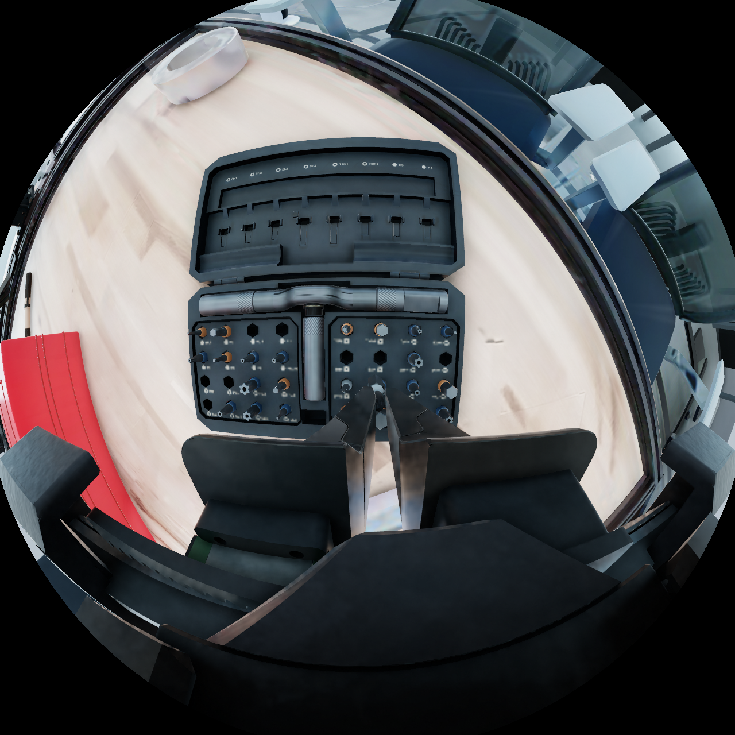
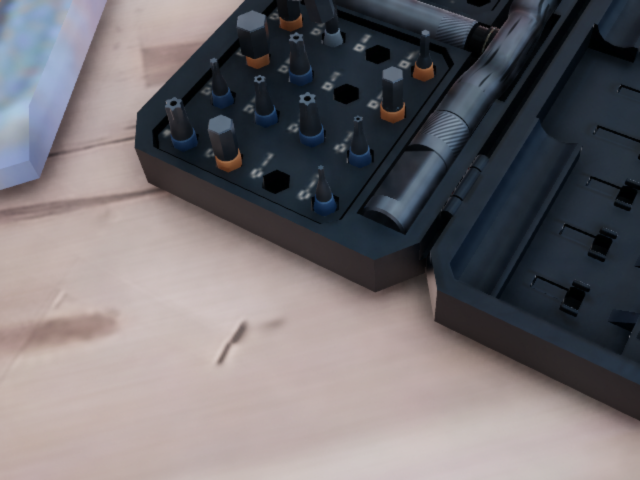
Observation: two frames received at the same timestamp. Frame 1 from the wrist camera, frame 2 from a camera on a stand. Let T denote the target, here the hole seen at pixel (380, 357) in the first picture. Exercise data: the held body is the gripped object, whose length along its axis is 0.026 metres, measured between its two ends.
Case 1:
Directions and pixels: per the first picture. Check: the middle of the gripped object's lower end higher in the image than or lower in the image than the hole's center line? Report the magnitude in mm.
7.9 mm lower
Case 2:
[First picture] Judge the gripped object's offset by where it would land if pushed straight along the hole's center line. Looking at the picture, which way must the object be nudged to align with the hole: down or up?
Up
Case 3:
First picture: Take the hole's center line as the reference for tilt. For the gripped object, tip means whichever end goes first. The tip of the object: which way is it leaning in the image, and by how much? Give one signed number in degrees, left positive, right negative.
2°
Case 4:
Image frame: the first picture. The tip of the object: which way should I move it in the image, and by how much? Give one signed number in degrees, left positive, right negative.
-2°
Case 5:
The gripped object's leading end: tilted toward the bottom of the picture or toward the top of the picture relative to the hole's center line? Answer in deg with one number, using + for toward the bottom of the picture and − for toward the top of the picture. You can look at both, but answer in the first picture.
-12
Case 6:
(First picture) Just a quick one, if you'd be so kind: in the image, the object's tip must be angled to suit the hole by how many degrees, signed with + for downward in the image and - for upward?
+12°
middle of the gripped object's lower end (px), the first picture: (374, 381)
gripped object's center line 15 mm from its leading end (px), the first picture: (377, 396)
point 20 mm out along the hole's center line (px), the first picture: (382, 363)
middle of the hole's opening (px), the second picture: (346, 94)
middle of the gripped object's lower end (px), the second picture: (323, 16)
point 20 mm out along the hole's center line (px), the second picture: (342, 39)
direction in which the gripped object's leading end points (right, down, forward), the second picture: [0.26, 0.61, 0.75]
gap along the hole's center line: 22.0 mm
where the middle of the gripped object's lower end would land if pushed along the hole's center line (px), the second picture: (328, 77)
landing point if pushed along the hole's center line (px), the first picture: (373, 372)
